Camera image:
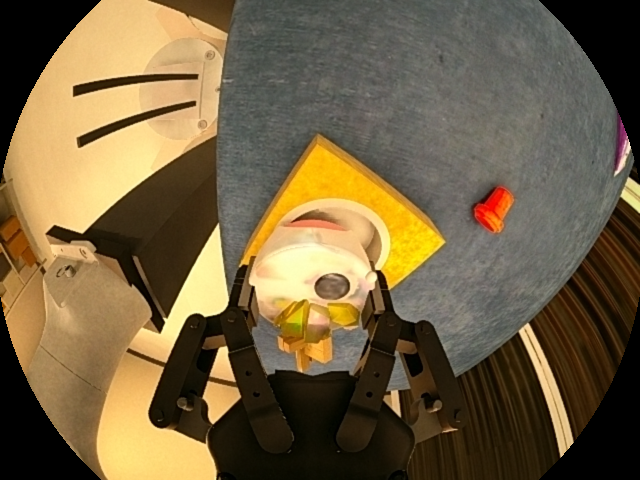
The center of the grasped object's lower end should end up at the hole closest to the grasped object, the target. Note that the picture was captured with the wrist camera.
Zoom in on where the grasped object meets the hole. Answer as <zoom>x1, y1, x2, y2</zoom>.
<zoom>240, 170, 520, 450</zoom>
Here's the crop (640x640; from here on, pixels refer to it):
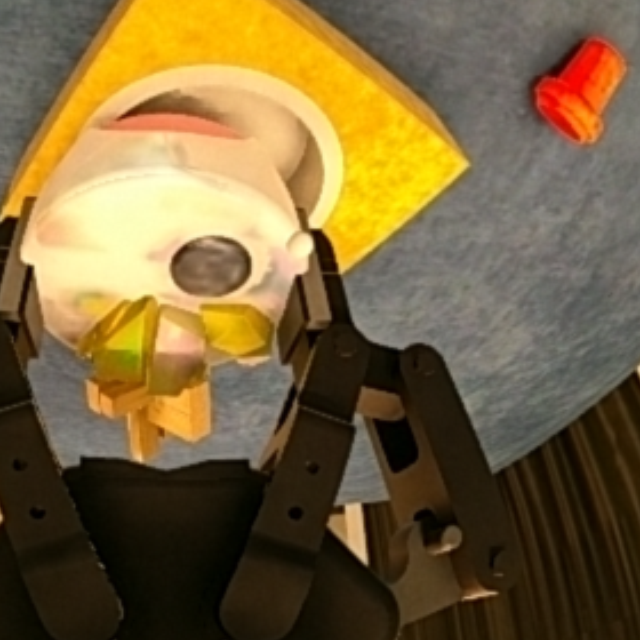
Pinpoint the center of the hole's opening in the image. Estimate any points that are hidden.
[207, 189]
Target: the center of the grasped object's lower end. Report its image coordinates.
[163, 216]
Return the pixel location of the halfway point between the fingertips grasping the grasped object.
[163, 230]
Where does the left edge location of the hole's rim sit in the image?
[89, 190]
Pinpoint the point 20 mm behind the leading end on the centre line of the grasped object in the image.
[163, 267]
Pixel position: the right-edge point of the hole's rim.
[322, 187]
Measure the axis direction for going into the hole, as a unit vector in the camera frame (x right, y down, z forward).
[0.00, -0.61, 0.79]
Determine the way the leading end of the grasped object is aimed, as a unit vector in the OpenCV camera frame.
[-0.03, -0.55, 0.83]
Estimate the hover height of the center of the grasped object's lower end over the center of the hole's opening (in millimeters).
12.7
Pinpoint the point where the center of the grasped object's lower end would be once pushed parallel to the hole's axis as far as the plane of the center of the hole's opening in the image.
[164, 187]
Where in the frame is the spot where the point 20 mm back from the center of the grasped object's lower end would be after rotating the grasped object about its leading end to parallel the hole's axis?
[161, 271]
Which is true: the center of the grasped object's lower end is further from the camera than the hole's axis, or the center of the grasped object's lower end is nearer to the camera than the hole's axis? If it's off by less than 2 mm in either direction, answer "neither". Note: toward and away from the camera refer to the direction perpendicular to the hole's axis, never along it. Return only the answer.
neither
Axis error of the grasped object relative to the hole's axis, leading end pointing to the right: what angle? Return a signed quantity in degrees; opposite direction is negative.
-1
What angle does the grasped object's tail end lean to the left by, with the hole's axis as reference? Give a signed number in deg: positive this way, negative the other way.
-1
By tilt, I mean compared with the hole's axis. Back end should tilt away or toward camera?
away
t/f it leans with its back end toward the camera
true
